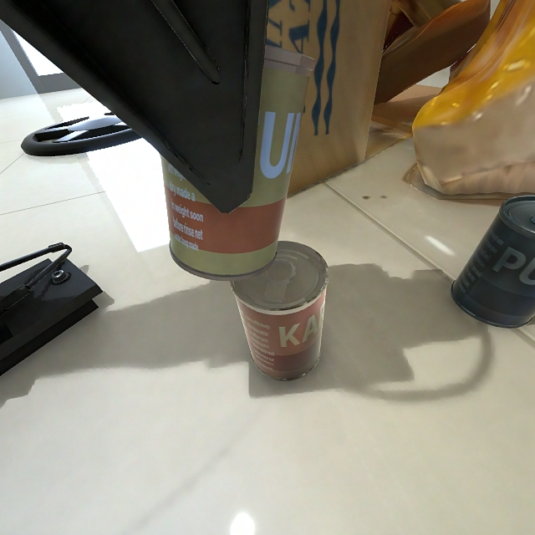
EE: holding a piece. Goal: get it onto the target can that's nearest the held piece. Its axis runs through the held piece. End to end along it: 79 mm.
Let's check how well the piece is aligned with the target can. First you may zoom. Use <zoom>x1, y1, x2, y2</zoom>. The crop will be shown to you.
<zoom>60, 110, 360, 410</zoom>
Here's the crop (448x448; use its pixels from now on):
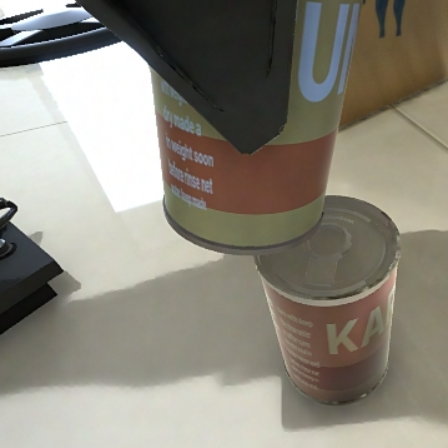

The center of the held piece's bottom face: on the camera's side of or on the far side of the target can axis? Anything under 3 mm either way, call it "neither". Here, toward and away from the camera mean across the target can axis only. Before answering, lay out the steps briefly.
Bottom at [246, 204], target can at [325, 239]
Gap along the axis ≈ 16.0 mm
Pushed straight on, it lands at [255, 238]
Its miss has a component of 13.6 px away from the camera
Scale that way ≈ 1.86 px/mm
Offset = 13.6 / 1.86 = 7.3 mm
=> far side

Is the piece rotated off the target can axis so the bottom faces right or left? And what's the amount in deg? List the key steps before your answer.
Bottom at [246, 204]
10 mm back along its center line: [247, 179]
If it were straight, that would be at [240, 180]
The difference has a component of 7.4 px right
At about 3.07 px/mm, that's 7.4 / 3.07 = 2.4 mm
Its top leans asin(2.4 / 10) = 14° that way, so its bottom points left
=> 14 degrees left

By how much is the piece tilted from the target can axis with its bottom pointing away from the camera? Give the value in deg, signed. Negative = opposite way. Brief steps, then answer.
If it were straight, the piece would be seen about 53° from end-on
It's seen about 56° from end-on
Its top leans 56 - 53 = 3° away from the camera, so its bottom points towards the camera
=> -3
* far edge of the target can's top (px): [313, 195]
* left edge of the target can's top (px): [252, 252]
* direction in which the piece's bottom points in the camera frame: [-0.14, 0.78, 0.61]
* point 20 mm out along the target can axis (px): [322, 195]
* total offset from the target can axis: 26.6 mm
